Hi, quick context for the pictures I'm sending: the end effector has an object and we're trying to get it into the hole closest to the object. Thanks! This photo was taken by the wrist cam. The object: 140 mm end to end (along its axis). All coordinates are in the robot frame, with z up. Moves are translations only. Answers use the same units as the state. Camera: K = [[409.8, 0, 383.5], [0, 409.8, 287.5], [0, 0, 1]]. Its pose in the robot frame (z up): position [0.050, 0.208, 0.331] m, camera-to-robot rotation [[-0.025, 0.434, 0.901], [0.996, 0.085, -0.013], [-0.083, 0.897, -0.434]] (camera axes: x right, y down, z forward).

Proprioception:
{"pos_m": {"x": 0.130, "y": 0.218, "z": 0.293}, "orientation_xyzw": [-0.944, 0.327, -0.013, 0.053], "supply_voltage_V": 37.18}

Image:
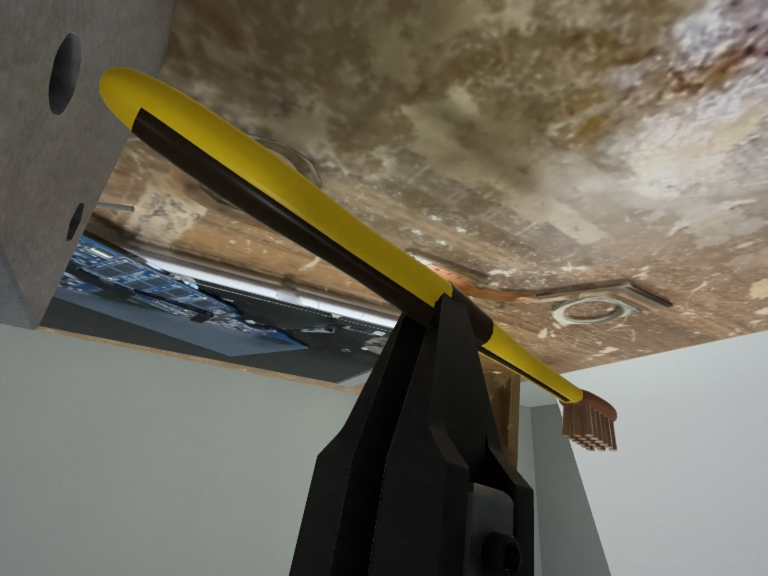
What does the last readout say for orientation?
[-0.944, 0.327, -0.013, 0.053]

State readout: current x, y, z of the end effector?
{"x": 0.130, "y": 0.218, "z": 0.293}

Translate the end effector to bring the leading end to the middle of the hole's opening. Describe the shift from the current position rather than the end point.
{"x": 0.000, "y": -0.005, "z": 0.000}
